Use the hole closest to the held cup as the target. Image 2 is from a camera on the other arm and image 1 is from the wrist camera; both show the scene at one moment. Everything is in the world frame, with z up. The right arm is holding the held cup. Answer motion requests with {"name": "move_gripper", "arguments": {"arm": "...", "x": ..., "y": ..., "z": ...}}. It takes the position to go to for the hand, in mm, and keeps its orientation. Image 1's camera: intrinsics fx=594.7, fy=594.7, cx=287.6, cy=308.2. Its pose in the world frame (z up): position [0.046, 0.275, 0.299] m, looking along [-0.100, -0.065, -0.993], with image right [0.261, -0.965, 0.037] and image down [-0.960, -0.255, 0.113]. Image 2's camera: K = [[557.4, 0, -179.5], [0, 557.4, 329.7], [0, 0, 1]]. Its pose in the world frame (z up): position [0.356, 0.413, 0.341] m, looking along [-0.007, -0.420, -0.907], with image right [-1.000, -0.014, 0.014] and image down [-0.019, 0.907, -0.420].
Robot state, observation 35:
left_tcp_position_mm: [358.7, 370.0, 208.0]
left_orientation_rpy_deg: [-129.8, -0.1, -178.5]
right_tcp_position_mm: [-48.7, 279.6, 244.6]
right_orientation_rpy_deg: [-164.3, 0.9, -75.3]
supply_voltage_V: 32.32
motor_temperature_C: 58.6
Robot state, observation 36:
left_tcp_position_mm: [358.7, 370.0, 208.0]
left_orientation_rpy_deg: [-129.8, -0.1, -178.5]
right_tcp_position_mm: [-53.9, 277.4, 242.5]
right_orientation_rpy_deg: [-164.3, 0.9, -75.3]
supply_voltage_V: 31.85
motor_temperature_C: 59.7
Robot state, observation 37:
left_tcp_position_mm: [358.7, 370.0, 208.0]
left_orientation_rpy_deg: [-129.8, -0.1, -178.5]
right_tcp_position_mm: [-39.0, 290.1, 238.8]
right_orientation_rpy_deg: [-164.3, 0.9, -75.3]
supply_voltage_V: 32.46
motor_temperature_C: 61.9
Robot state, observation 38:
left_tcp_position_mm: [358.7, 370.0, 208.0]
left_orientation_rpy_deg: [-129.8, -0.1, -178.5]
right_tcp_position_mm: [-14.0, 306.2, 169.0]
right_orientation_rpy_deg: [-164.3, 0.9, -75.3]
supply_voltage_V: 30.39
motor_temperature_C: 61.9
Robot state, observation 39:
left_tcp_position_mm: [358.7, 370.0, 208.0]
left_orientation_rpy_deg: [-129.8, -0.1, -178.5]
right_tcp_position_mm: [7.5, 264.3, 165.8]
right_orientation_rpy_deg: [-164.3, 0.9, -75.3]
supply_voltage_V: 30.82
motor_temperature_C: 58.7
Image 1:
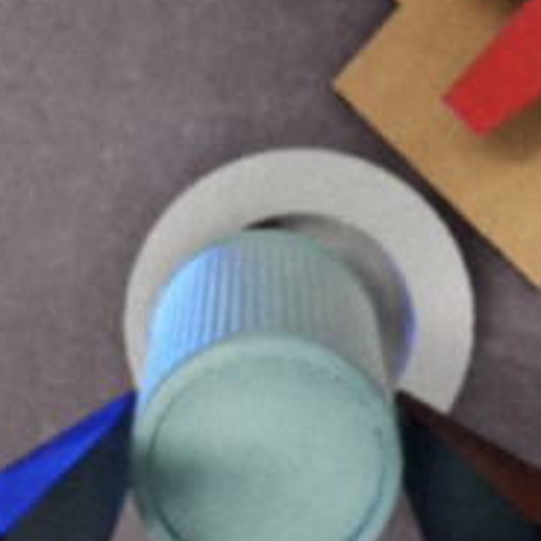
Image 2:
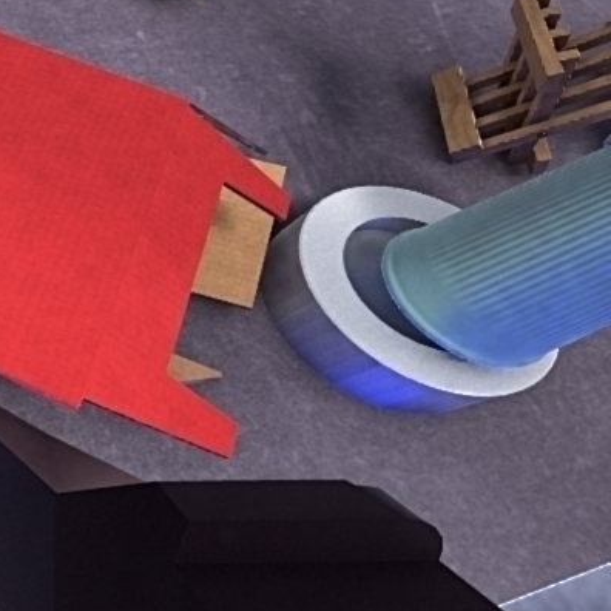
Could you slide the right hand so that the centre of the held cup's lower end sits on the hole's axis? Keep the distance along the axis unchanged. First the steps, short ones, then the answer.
Now at [7.5, 264.3, 165.8]
Move by [8.8, -12.0, 0.0]
x: 7.5 + 8.8 = 16.3
y: 264.3 - 12.0 = 252.3
z: 165.8 + 0.0 = 165.8
Final answer: {"name": "move_gripper", "arguments": {"arm": "right", "x": 16.3, "y": 252.3, "z": 165.8}}
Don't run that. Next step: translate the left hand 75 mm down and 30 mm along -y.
{"name": "move_gripper", "arguments": {"arm": "left", "x": 358.7, "y": 340.0, "z": 133.0}}
